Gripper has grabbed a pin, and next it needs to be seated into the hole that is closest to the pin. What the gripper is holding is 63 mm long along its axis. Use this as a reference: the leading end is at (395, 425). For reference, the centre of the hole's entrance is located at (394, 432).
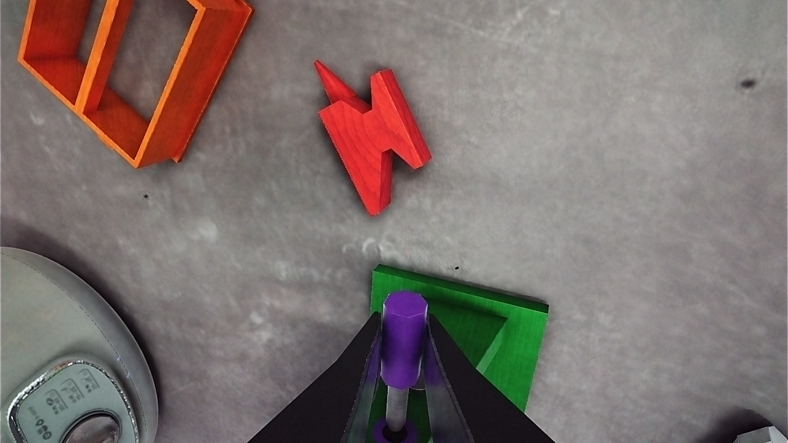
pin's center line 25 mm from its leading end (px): (398, 382)
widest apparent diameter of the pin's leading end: 16 px
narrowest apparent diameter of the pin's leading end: 14 px
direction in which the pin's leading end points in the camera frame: [-0.06, 0.87, 0.48]

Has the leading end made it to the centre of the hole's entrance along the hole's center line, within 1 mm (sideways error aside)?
yes
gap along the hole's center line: 0.08 cm
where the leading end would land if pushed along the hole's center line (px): (395, 427)
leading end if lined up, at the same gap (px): (395, 431)

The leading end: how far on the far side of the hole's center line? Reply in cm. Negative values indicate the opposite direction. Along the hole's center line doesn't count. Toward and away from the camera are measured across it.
0.28

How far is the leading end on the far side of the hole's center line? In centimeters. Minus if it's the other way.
0.28

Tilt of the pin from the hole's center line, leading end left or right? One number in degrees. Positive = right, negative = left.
0

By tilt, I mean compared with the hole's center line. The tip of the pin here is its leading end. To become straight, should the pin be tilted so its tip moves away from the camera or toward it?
It should be tilted so its tip moves toward the camera.

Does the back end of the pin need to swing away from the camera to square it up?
Yes
